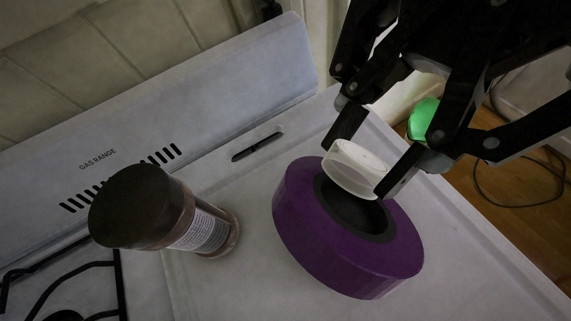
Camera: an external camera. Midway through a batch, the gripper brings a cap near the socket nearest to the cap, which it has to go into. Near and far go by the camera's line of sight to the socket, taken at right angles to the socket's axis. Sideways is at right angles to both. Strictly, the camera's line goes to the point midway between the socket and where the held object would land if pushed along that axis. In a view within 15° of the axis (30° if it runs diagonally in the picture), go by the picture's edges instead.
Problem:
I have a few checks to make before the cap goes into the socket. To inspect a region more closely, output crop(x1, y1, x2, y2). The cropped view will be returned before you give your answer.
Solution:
crop(270, 120, 440, 290)
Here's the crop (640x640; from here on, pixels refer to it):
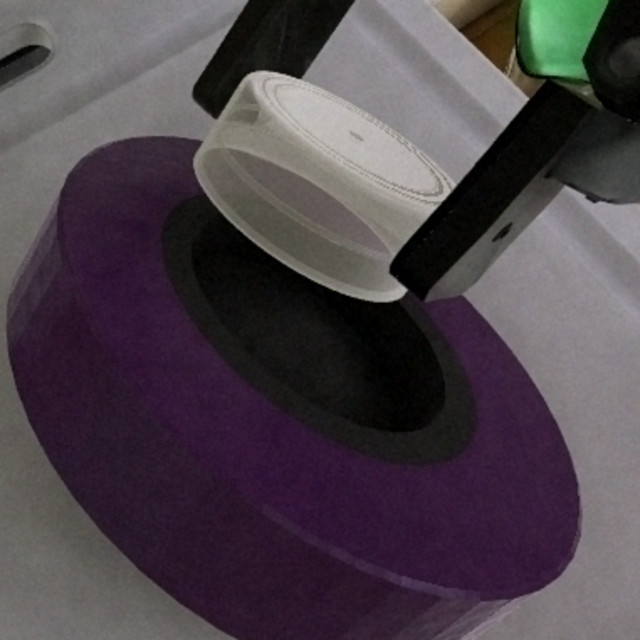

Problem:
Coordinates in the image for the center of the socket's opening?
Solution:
(317, 309)

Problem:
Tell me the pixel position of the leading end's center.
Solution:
(298, 216)

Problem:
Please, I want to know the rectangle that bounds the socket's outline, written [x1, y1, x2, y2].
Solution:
[191, 212, 445, 432]

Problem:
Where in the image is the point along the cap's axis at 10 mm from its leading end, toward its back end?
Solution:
(330, 173)

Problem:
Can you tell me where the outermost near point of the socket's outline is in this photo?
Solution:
(273, 375)

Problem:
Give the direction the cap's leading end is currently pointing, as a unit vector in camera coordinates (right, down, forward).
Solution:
[-0.43, 0.80, 0.43]

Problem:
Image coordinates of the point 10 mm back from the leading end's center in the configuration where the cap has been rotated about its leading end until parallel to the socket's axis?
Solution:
(329, 175)

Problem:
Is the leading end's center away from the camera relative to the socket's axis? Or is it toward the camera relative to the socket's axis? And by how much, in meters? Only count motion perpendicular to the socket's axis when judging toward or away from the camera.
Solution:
0.0136 m away

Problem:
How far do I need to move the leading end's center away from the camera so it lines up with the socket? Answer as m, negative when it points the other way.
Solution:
-0.0136

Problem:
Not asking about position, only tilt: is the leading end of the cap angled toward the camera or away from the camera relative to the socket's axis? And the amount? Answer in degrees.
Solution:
4 degrees toward

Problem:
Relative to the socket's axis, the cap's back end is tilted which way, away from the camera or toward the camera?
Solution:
Away

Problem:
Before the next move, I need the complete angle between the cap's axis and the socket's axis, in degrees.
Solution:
4
